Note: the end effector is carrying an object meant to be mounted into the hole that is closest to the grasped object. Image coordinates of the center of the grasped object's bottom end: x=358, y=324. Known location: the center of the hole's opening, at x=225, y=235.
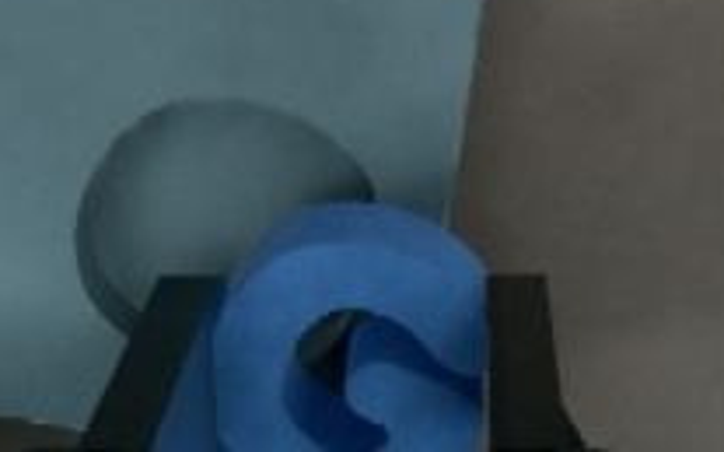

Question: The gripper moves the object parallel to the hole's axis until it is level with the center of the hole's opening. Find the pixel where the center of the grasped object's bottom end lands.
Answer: x=359, y=315
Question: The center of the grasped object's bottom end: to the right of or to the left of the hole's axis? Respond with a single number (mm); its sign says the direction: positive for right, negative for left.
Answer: 17.8
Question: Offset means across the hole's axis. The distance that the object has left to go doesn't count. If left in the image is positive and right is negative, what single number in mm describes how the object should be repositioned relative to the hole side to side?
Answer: +17.8 mm
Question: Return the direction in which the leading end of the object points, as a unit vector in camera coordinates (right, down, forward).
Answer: [0.05, -0.17, 0.98]
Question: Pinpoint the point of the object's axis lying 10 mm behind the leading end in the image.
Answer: x=352, y=366
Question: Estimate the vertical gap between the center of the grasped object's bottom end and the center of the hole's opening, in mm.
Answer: 2.4
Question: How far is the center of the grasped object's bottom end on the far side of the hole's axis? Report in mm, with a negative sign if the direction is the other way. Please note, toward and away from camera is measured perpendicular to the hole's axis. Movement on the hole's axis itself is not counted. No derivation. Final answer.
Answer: 4.6
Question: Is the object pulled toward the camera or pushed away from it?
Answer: pushed
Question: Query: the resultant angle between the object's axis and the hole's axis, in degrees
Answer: 1
